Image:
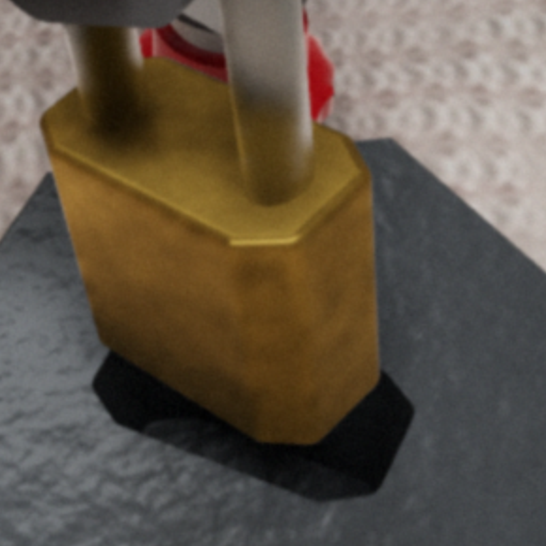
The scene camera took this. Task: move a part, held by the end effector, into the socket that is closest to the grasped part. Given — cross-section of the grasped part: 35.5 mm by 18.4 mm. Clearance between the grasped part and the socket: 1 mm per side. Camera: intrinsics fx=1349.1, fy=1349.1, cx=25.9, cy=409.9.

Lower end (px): (228, 345)
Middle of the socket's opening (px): (249, 396)
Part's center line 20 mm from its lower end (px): (208, 223)
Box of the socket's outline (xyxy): [93, 303, 414, 501]
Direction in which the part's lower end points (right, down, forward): [0.22, 0.62, 0.75]
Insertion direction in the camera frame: [0.13, 0.55, 0.83]
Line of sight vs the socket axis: 34°
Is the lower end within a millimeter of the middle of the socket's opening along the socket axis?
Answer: No
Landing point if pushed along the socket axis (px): (229, 384)
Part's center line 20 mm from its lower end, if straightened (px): (228, 234)
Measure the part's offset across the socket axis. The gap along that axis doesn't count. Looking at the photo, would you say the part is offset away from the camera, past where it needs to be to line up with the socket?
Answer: Yes
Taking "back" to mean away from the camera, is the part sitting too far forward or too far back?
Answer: too far back
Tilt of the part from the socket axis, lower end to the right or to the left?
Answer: Right
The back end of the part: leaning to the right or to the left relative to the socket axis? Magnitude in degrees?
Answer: 6° left
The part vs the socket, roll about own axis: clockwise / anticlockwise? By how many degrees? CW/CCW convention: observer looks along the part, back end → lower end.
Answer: 17° clockwise
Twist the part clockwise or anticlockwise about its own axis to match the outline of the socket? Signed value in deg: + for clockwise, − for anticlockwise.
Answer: -17
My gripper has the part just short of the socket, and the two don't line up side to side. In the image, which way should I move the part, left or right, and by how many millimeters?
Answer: Right, 2.5 mm
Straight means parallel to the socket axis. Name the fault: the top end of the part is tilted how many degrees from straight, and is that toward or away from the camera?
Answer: 5 degrees away from the camera
